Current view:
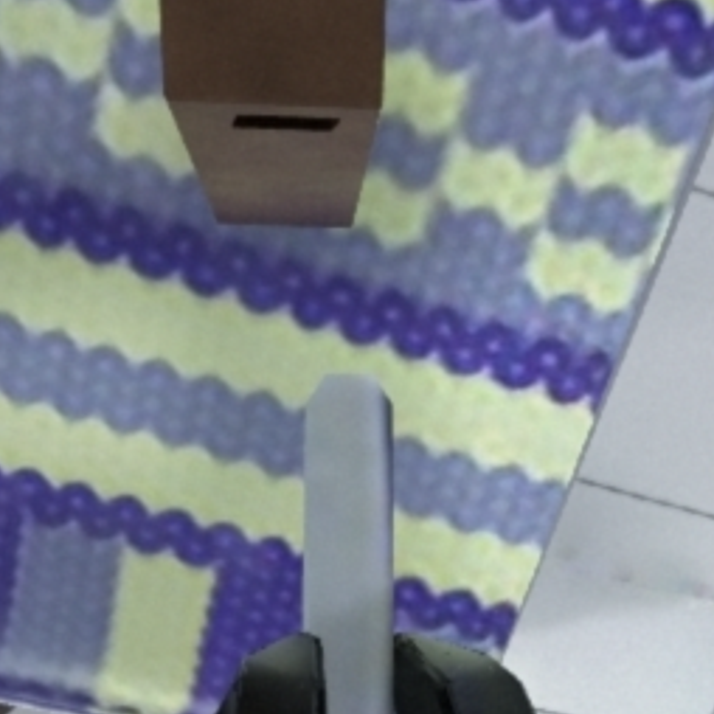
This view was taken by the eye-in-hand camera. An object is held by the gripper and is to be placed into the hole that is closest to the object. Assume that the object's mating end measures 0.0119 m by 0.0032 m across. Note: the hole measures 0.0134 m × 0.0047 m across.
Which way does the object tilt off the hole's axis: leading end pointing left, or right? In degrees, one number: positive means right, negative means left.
-1
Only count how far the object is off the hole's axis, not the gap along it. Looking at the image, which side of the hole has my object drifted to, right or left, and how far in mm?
Right, 8.1 mm
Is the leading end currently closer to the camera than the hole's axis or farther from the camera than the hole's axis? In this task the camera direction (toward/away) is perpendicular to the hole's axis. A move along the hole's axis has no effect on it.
Closer
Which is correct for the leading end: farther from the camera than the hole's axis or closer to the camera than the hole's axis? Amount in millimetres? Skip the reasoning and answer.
Closer, 9.6 mm
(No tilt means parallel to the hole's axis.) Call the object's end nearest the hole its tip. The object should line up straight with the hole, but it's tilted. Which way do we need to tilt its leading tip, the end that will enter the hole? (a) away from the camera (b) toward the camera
b
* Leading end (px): (348, 374)
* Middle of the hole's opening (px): (285, 123)
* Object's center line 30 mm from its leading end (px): (347, 616)
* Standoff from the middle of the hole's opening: 29.1 mm
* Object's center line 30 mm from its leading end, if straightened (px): (344, 610)
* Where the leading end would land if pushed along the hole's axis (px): (354, 93)
